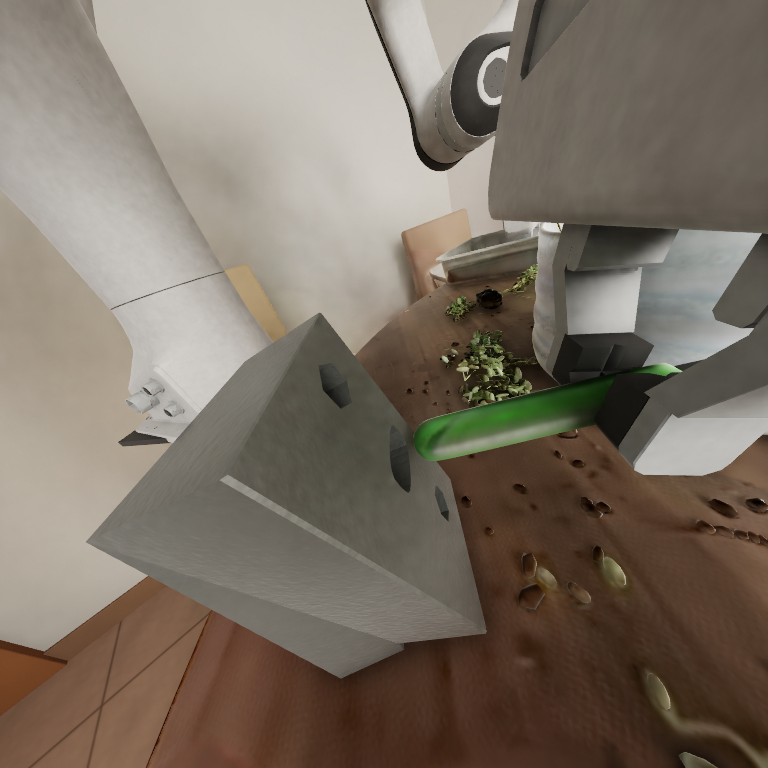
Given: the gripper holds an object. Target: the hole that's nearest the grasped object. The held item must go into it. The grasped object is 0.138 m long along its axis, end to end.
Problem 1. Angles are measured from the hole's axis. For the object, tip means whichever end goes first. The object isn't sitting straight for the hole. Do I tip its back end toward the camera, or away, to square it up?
Toward

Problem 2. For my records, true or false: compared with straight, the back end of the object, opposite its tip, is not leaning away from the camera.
False

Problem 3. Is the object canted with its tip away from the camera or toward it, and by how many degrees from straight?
Tip toward the camera, 3°

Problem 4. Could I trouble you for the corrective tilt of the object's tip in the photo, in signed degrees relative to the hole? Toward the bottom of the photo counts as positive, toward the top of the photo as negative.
+8°

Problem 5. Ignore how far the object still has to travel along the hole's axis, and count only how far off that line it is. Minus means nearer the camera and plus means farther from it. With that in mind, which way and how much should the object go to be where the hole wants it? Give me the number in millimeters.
-9.5 mm

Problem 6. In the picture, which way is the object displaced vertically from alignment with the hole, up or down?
Up

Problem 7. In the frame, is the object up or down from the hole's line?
It's up from the line in the frame.

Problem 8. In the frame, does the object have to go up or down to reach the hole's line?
It has to go down in the frame.
